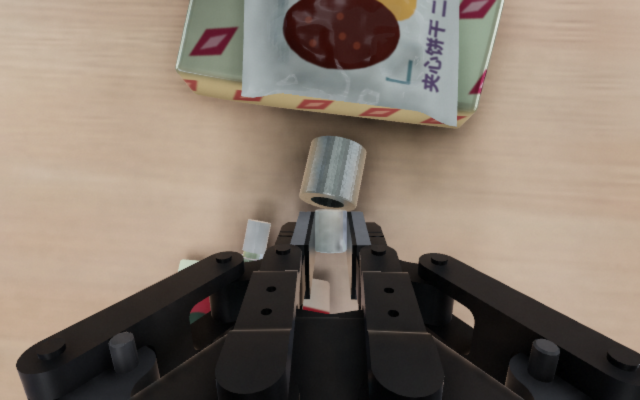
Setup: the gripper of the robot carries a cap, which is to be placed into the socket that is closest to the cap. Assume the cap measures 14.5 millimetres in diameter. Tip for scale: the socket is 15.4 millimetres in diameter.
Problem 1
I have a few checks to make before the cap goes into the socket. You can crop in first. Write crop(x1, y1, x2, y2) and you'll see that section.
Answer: crop(290, 170, 390, 270)
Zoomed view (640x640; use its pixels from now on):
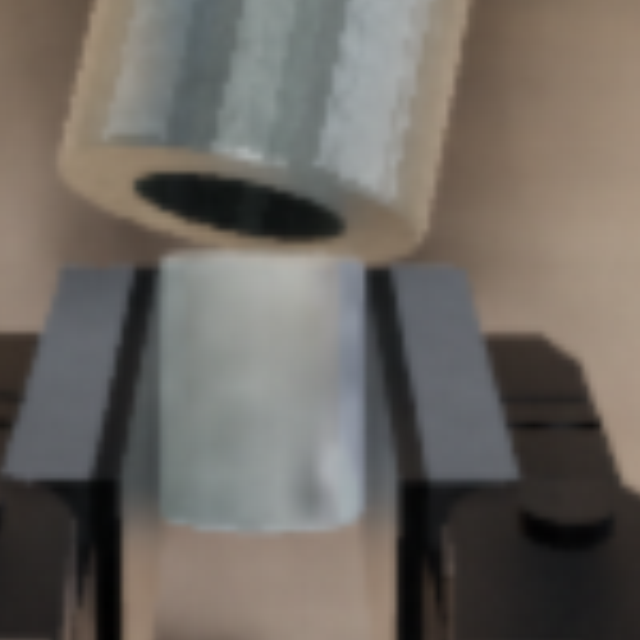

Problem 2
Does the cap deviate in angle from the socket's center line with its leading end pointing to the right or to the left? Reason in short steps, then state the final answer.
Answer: Leading end at (261, 254)
10 mm back along its center line: (260, 396)
If it were straight, that would be at (233, 392)
The difference has a component of 28.0 px to the right
At about 14.33 px/mm, that's 28.0 / 14.33 = 2.0 mm
Its back end leans asin(2.0 / 10) = 12° that way, so its leading end points to the left
Final answer: left

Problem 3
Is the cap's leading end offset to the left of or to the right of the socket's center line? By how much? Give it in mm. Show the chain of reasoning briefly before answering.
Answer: Leading end at (261, 254), socket at (239, 208)
Gap along the axis ≈ 3.4 mm
Pushed straight in, it lands at (270, 208)
Its miss has a component of 31.2 px to the right
Scale that way ≈ 14.07 px/mm
Offset = 31.2 / 14.07 = 2.2 mm
Final answer: 2.2 mm right

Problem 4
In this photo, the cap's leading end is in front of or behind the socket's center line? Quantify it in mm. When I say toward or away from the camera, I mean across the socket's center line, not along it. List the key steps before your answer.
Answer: Leading end at (261, 254), socket at (239, 208)
Gap along the axis ≈ 3.4 mm
Pushed straight in, it lands at (270, 208)
Its miss has a component of 6.0 px toward the viewer
Scale that way ≈ 3.51 px/mm
Offset = 6.0 / 3.51 = 1.7 mm
Final answer: 1.7 mm in front

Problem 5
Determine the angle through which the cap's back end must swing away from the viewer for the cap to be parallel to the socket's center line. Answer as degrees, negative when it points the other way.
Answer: -15

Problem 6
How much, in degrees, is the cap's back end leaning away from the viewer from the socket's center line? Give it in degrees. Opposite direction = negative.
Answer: +15
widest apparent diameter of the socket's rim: 218 px
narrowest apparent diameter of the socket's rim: 54 px
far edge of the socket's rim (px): (234, 233)
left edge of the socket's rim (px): (132, 185)
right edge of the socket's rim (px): (346, 230)
